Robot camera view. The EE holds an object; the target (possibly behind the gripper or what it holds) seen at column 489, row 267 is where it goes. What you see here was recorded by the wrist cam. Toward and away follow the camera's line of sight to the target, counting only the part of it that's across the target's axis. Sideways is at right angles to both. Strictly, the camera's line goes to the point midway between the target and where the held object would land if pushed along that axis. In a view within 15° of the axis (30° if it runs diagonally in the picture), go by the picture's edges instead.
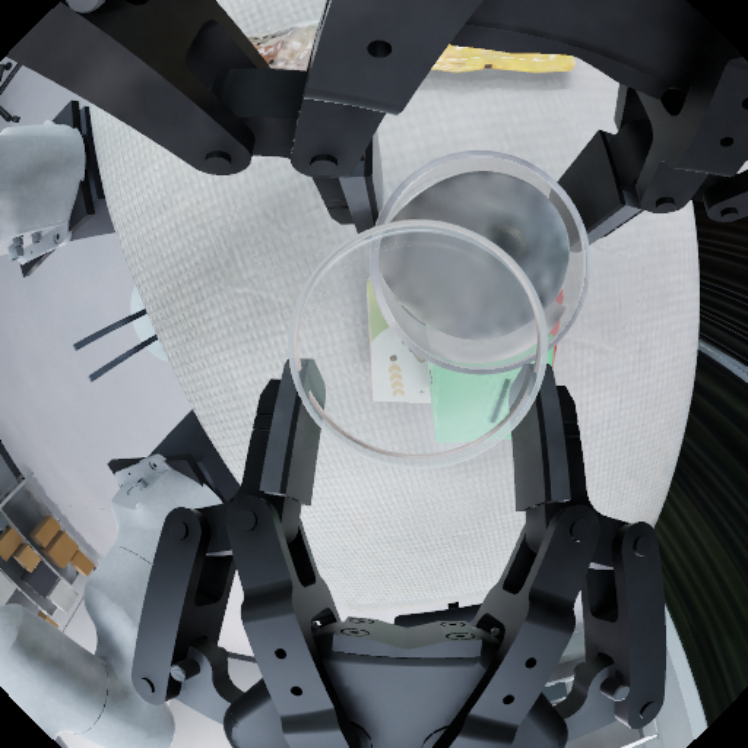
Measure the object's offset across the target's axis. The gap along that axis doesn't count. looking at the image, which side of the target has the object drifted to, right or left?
left
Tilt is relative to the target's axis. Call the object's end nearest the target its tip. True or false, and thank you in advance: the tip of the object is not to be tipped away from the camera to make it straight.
True
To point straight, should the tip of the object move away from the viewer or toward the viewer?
toward
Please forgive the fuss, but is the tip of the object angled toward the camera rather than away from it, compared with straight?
No
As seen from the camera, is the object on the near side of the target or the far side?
far
